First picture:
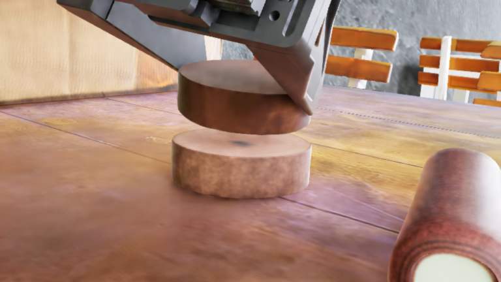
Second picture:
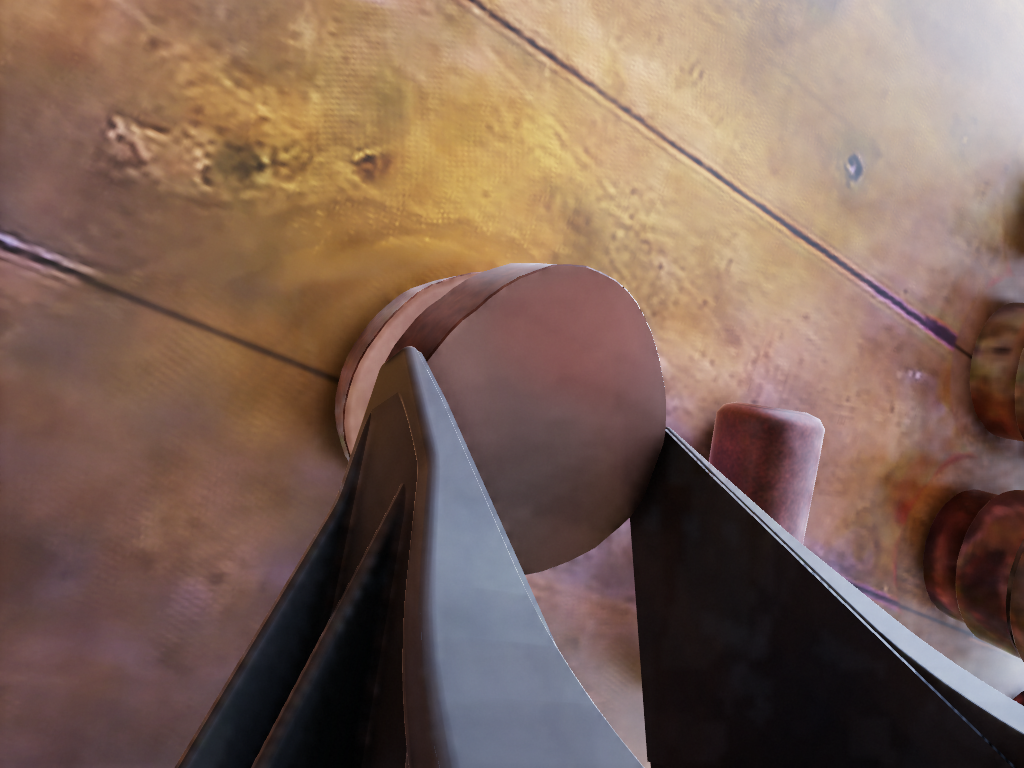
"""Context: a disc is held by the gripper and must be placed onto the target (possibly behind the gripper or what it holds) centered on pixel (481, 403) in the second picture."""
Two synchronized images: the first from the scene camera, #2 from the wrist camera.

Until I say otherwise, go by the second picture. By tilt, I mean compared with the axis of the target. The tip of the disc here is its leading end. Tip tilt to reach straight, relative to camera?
7° away from the camera.
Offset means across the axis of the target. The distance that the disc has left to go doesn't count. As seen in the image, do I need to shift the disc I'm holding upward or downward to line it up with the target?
downward
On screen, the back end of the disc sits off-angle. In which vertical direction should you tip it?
Up
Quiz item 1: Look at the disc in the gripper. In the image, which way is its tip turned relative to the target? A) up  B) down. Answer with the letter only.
A
